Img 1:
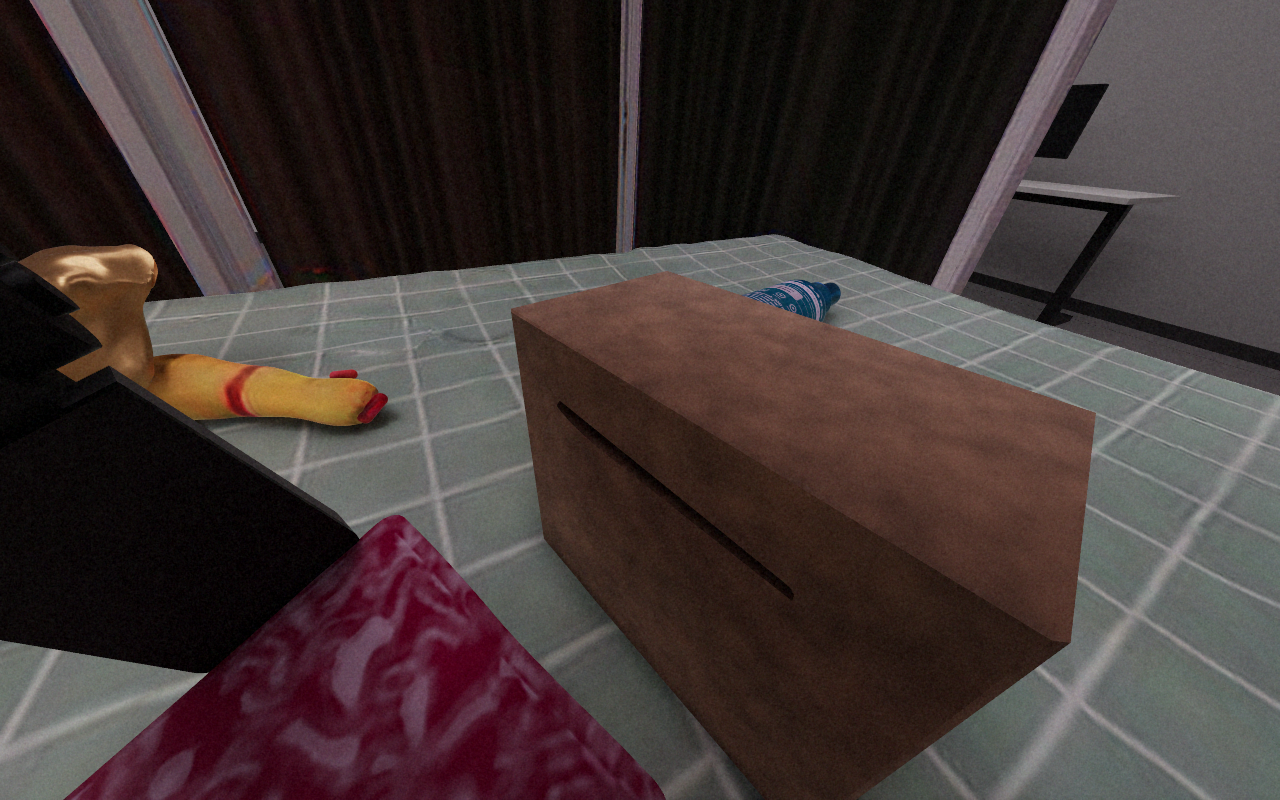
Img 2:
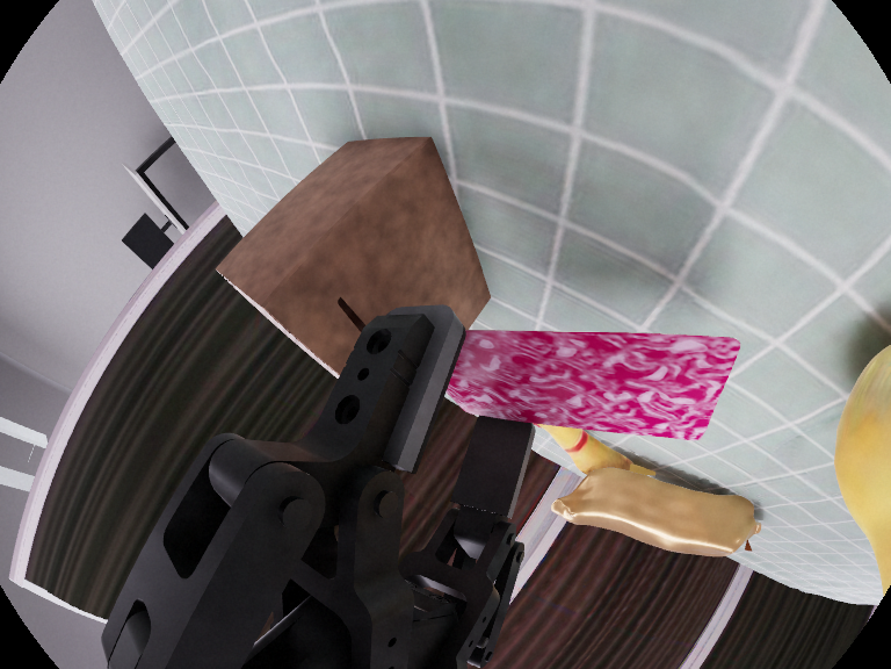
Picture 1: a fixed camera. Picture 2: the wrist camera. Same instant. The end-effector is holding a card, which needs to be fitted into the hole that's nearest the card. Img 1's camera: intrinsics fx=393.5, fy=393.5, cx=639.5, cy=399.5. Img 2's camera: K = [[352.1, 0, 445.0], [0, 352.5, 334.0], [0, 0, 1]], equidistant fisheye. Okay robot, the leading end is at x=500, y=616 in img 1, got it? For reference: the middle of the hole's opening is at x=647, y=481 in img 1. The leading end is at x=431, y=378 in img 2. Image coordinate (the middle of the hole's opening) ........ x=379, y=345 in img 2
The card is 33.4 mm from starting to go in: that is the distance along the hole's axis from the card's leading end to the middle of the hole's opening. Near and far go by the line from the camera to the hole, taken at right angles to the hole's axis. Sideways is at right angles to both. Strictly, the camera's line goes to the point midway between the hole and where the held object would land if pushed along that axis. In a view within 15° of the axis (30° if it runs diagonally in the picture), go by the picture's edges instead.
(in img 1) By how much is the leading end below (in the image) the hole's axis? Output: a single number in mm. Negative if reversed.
4.0
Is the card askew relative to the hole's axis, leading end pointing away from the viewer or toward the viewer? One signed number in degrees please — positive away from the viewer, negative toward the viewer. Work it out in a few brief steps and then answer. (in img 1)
If it were straight, the card would be seen about 84° from end-on
It's seen about 94° from end-on
Its back end leans 94 - 84 = 10° away from the viewer, so its leading end points toward the viewer
So: -10
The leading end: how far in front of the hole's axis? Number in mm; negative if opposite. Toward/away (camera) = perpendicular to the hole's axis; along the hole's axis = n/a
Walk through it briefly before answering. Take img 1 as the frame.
Img 1: leading end at x=500, y=616, hole at x=647, y=481
Img 2: leading end at x=431, y=378, hole at x=379, y=345
Let g be the gap along the axis, d the offset away from img 1's camera, and s the offset downward in img 1
s ≈ 4.0 mm
In img 1 it looks 25.7 mm out along the axis: 0.86 g + 0.52 d - 0.02 s = 25.7
In img 2 it looks 1.0 mm across the axis (down is positive): -0.72 d - 0.7 s = 1.0
Solving: g = 33.2 mm, d = -5.3 mm
So: 5.3
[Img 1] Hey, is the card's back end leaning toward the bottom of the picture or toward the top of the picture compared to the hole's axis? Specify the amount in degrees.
Down, 16°
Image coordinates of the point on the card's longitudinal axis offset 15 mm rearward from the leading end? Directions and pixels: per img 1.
x=397, y=736
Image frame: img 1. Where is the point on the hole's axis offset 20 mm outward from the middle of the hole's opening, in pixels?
x=560, y=539
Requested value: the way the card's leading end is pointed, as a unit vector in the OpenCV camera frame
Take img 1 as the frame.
[0.60, -0.64, 0.48]
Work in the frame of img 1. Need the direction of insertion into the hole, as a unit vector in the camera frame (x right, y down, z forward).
[0.72, -0.36, 0.59]
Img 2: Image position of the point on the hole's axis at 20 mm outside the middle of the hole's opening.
x=414, y=365
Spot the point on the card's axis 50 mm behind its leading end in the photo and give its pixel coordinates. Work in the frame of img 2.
x=583, y=394
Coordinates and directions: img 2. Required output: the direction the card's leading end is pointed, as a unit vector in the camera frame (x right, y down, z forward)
[-0.84, -0.03, 0.54]
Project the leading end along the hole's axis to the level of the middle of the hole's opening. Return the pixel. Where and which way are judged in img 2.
x=368, y=342
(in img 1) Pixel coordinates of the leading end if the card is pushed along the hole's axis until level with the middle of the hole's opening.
x=672, y=490
